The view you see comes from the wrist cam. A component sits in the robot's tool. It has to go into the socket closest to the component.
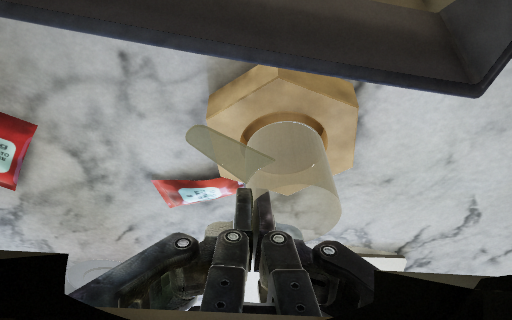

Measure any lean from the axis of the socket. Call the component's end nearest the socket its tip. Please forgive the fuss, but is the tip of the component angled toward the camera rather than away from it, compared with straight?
No

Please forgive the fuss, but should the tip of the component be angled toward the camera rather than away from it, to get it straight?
Yes

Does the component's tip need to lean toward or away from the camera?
It needs to lean toward the camera.

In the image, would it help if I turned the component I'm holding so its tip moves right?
Yes

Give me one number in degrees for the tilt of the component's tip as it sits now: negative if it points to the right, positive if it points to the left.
+3°
